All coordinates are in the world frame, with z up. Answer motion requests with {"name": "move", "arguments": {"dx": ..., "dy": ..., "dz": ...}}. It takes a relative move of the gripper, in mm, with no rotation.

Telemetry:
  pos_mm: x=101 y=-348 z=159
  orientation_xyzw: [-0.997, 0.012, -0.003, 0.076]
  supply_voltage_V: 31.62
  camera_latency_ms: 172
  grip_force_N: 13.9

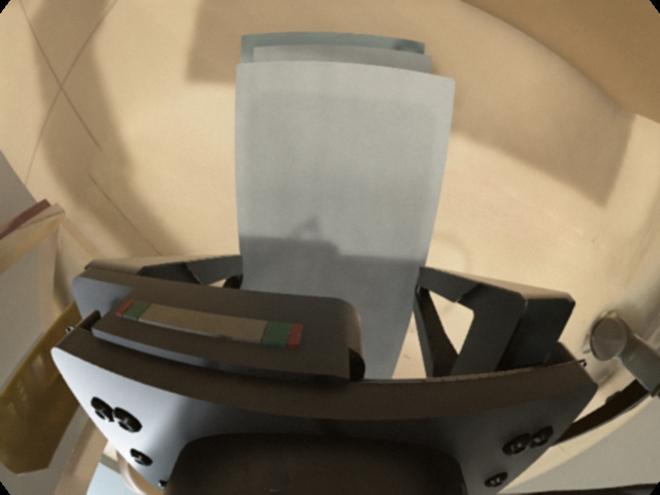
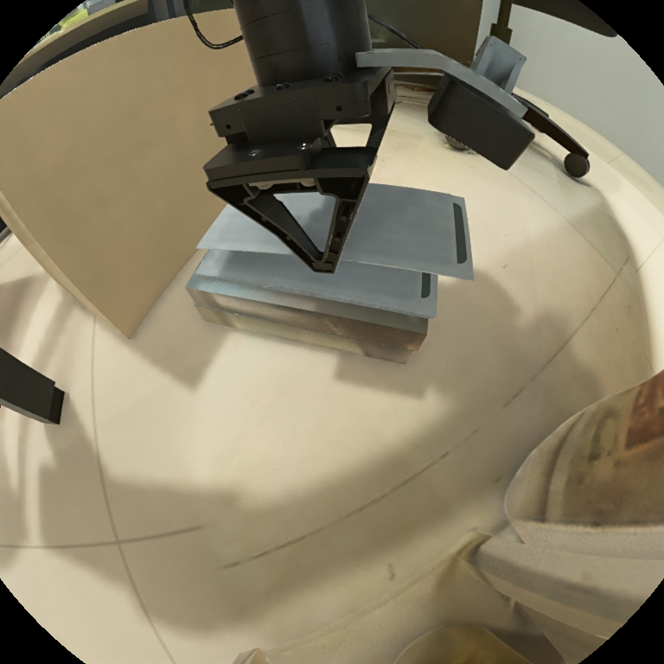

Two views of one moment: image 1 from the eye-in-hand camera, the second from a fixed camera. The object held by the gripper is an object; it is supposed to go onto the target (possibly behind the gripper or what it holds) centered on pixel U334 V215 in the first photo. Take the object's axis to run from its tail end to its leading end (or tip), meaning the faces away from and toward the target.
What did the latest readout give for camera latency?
172 ms
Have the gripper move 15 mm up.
{"name": "move", "arguments": {"dx": 0, "dy": 0, "dz": 15}}
